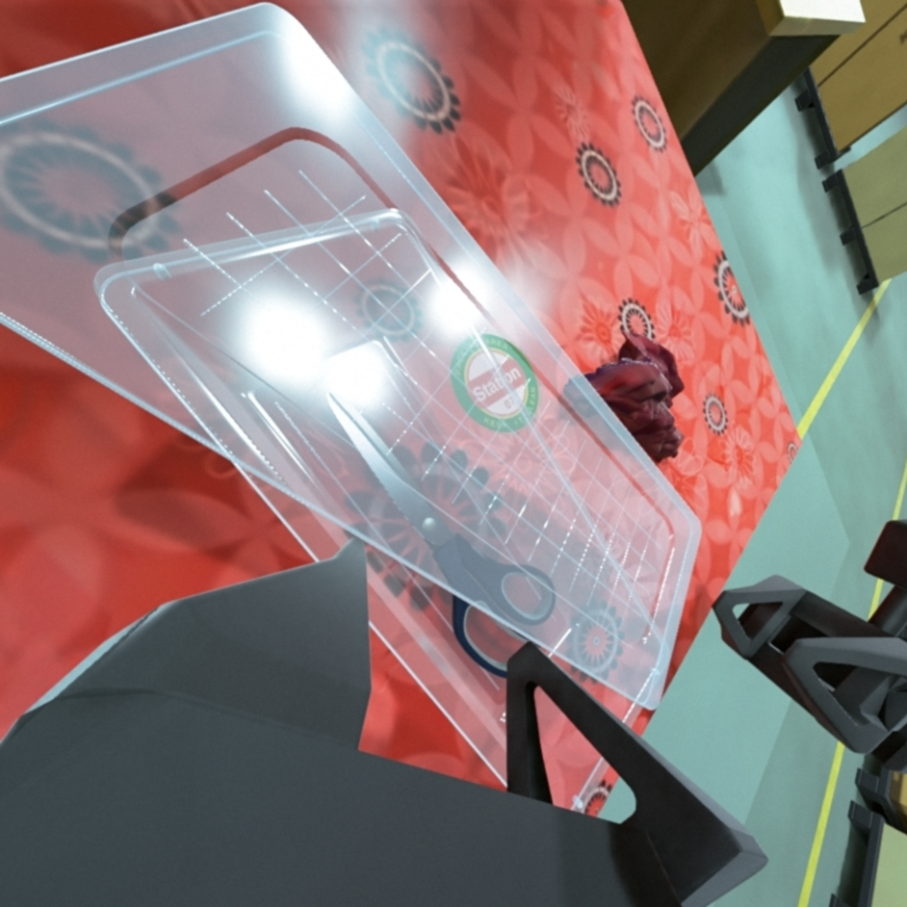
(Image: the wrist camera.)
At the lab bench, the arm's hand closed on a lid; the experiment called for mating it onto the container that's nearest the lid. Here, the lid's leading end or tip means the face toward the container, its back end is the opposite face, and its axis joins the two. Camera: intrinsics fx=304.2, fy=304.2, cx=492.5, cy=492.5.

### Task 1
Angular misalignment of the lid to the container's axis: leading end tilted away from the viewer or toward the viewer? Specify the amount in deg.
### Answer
toward, 5 degrees
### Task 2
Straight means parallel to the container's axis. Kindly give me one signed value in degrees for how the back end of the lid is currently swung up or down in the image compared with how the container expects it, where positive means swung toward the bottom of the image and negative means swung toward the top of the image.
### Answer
+2°
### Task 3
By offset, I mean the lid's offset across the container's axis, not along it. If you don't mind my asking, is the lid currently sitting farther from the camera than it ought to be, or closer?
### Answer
farther
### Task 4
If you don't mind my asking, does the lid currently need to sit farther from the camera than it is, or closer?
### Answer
closer
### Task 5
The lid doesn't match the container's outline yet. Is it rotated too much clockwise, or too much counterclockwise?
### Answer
It's rotated too much counterclockwise.
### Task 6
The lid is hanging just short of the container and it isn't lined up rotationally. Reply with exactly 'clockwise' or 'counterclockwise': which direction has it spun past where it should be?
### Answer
counterclockwise
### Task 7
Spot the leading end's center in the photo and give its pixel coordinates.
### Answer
(511,458)
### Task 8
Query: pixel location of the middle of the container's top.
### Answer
(484,532)
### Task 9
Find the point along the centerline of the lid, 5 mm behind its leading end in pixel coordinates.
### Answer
(518,456)
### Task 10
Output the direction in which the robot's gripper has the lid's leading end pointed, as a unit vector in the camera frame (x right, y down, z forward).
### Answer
[-0.53, 0.08, 0.84]
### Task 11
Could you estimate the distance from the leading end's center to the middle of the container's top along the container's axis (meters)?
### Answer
0.0150 m
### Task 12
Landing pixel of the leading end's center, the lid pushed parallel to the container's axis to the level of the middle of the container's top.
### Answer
(495,464)
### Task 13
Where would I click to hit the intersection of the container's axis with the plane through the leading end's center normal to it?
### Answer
(500,533)
